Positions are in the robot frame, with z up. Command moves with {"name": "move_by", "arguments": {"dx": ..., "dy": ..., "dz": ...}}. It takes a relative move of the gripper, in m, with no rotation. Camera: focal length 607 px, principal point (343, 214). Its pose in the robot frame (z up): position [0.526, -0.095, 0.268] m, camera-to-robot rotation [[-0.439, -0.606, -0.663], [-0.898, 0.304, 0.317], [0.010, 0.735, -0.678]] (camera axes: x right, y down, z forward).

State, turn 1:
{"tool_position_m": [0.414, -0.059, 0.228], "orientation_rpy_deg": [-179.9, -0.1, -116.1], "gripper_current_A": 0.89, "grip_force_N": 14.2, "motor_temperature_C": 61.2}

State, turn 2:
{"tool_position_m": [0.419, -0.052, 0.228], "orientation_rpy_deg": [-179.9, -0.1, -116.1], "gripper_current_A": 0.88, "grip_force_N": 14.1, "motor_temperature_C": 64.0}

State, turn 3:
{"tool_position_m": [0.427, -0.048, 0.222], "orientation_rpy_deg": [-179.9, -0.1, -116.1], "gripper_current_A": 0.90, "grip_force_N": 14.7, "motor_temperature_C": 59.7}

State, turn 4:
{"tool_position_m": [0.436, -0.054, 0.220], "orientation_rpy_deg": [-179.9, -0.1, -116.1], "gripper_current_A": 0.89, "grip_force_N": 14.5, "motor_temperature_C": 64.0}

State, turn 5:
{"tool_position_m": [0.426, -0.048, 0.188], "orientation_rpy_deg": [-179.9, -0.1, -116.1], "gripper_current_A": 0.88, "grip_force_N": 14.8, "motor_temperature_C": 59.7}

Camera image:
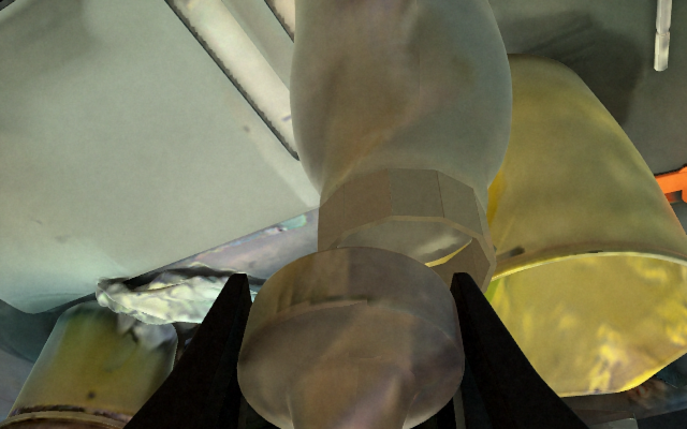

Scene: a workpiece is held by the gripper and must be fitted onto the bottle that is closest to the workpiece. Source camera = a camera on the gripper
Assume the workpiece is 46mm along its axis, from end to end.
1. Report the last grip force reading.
14.8 N
